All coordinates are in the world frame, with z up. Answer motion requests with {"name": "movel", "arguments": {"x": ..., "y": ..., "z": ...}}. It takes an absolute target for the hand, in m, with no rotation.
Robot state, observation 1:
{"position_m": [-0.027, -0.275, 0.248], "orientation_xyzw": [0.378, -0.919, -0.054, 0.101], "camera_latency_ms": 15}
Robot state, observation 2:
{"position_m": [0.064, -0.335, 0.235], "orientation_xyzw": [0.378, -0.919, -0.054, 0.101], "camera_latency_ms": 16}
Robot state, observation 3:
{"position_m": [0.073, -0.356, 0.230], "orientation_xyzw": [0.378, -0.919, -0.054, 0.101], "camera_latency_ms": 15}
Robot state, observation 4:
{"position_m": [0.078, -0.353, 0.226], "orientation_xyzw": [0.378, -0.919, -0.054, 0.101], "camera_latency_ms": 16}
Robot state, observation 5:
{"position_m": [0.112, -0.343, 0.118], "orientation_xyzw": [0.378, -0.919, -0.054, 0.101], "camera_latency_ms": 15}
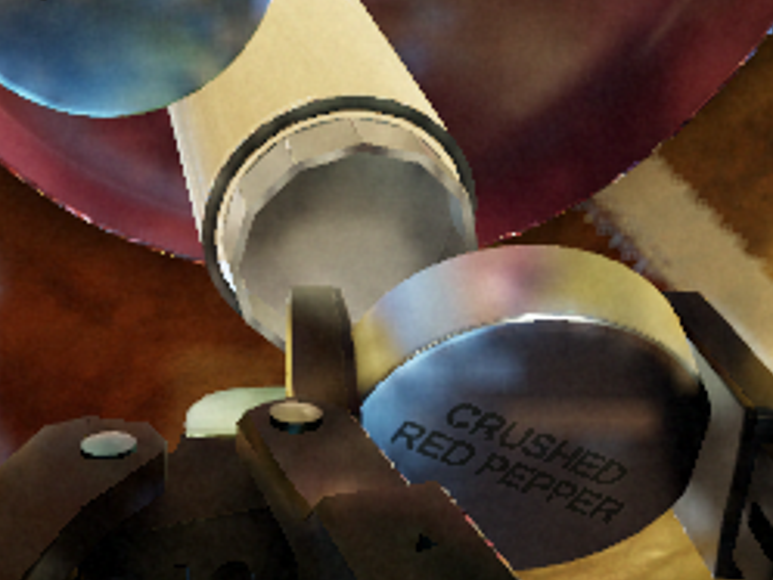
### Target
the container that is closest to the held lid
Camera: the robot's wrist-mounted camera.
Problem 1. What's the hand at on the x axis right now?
0.112
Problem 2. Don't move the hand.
{"name": "movel", "arguments": {"x": 0.112, "y": -0.343, "z": 0.118}}
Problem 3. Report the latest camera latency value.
15 ms
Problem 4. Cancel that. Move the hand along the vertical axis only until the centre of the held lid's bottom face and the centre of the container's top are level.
{"name": "movel", "arguments": {"x": 0.112, "y": -0.343, "z": 0.082}}
